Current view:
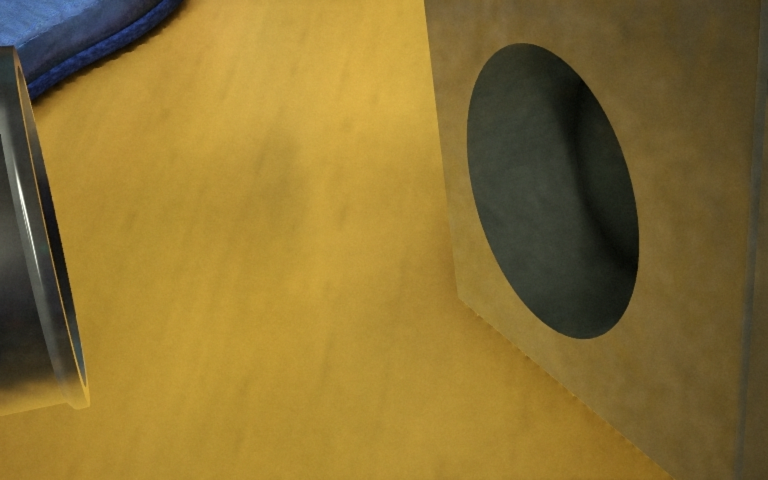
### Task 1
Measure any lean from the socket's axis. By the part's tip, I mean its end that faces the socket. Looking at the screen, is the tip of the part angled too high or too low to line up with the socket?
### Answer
Too low
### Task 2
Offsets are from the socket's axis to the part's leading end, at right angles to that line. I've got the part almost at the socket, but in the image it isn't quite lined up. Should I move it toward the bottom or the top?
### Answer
bottom
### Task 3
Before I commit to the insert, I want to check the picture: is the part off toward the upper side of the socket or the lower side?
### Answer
It's off toward the upper side in the picture.
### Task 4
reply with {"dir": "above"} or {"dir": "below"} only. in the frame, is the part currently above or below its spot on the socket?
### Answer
{"dir": "above"}
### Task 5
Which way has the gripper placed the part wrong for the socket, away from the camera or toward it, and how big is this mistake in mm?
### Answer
Toward the camera, 0.8 mm.
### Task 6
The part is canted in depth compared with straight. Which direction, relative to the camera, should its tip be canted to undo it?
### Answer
Toward the camera
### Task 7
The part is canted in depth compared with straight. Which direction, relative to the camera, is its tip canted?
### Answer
Away from the camera
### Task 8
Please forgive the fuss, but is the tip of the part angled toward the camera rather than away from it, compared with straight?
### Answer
No
